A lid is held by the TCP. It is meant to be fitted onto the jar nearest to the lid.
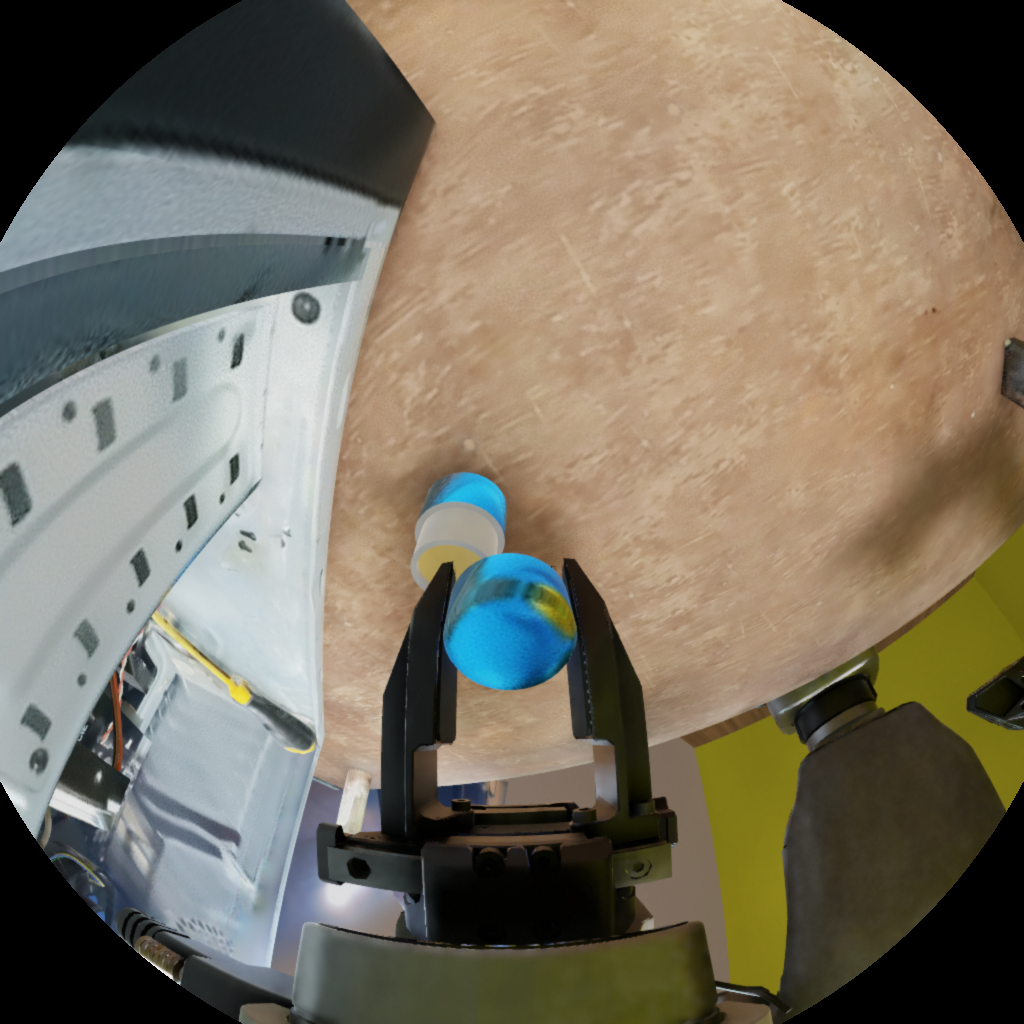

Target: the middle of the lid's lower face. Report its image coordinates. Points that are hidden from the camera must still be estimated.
(509, 604)

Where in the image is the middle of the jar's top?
(452, 573)

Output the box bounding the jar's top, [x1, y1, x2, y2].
[410, 540, 494, 601]

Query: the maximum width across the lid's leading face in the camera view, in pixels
117 px

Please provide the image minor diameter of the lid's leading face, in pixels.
98 px

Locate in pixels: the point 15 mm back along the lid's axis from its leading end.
(510, 636)

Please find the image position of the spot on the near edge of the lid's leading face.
(518, 552)

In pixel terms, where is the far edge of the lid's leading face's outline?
(501, 649)

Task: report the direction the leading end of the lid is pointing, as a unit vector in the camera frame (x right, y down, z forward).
[-0.02, -0.33, 0.94]

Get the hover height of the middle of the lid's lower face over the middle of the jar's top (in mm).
14 mm

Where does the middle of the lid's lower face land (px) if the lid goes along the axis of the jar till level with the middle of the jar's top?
(510, 570)

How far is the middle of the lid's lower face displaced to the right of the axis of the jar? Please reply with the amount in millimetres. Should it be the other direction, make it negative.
18

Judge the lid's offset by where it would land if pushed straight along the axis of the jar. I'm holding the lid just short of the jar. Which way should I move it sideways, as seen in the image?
Left.

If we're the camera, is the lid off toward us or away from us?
toward us

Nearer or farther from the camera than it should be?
nearer

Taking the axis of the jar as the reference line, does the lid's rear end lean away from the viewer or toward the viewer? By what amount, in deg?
toward, 15 degrees

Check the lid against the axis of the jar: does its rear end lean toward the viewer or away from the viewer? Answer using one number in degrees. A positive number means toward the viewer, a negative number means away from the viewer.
15

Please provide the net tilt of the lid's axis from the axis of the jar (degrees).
15 degrees
